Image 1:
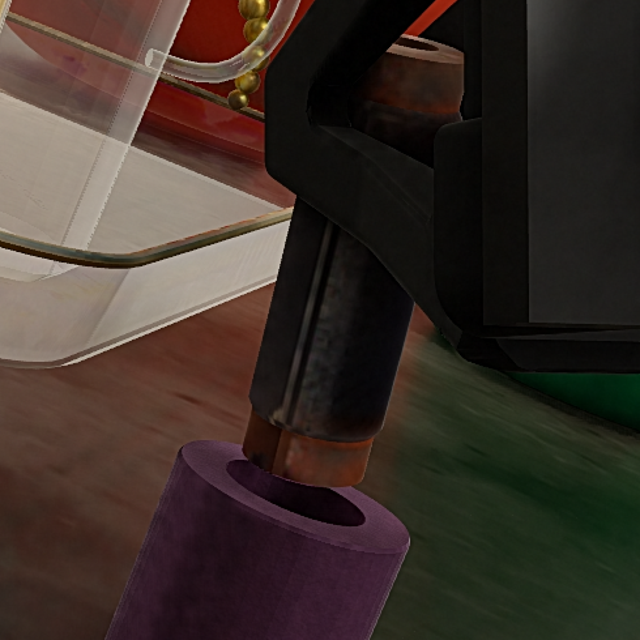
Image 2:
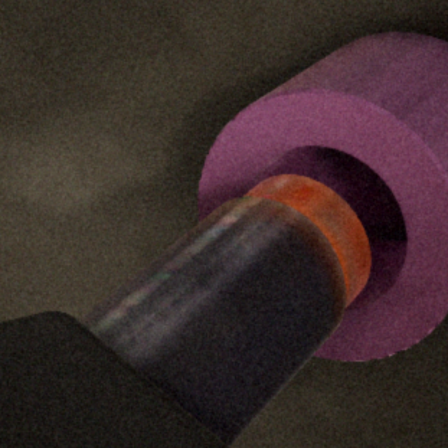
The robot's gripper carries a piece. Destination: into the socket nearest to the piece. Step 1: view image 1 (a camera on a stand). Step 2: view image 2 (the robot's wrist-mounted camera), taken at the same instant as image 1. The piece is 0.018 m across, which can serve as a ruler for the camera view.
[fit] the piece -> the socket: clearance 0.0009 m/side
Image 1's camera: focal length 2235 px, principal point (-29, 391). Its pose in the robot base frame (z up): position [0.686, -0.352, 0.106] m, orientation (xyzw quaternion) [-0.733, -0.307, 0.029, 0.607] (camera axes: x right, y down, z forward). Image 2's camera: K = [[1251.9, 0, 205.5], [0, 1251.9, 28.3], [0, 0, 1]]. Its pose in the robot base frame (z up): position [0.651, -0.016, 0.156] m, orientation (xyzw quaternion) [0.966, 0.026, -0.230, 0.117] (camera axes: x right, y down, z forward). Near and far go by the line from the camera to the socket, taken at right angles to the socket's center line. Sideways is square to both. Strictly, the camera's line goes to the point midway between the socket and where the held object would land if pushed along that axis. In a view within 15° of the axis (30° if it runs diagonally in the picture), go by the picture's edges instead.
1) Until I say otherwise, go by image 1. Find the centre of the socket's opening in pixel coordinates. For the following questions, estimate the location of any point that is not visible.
(295, 492)
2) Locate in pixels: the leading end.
(301, 465)
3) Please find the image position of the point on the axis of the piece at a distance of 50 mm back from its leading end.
(392, 101)
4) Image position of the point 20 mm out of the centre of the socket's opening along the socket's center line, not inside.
(351, 356)
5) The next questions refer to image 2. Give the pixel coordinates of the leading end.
(306, 239)
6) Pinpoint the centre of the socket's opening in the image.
(323, 229)
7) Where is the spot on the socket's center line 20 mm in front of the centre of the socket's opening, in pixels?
(249, 299)
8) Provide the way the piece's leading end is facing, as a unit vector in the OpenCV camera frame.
[0.54, -0.32, 0.78]
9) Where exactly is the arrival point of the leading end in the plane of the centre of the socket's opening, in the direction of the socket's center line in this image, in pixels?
(318, 228)
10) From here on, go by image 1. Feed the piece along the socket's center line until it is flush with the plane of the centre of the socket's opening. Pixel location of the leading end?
(291, 490)
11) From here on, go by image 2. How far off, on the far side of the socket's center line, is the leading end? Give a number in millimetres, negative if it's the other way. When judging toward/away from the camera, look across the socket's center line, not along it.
0
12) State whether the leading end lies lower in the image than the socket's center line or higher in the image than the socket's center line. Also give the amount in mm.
0 mm
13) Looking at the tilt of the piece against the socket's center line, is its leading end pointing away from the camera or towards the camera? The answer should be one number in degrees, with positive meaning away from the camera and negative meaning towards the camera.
-9
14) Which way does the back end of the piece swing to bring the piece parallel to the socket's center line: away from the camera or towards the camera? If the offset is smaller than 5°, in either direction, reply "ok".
towards
